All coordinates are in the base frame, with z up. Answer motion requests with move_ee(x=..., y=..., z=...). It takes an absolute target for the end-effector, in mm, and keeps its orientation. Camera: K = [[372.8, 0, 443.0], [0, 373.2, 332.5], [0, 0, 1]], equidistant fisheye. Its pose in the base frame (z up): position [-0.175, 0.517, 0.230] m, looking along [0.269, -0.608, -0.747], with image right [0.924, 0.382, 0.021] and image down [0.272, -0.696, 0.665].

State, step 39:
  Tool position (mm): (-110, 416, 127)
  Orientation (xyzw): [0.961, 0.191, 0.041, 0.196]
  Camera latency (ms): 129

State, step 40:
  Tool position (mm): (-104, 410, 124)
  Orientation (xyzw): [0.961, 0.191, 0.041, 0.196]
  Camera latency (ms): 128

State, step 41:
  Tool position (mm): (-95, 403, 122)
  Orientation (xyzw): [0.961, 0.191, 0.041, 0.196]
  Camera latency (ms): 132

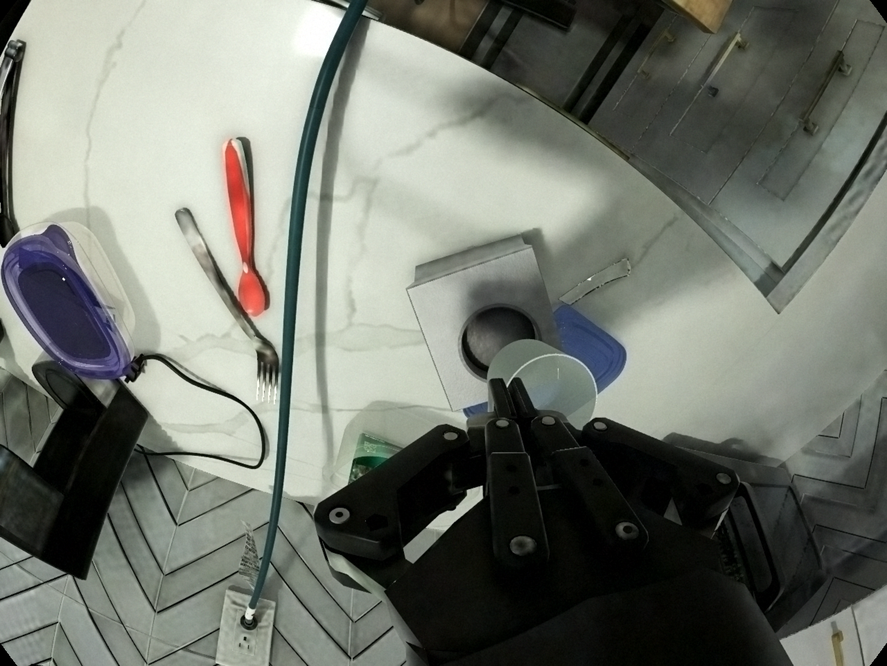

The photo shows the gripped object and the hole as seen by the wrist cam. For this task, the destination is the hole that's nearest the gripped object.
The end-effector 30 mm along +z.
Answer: move_ee(x=-95, y=403, z=152)
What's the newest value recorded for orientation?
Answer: [0.961, 0.191, 0.041, 0.196]
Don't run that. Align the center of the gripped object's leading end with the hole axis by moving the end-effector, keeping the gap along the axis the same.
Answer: move_ee(x=-112, y=409, z=114)
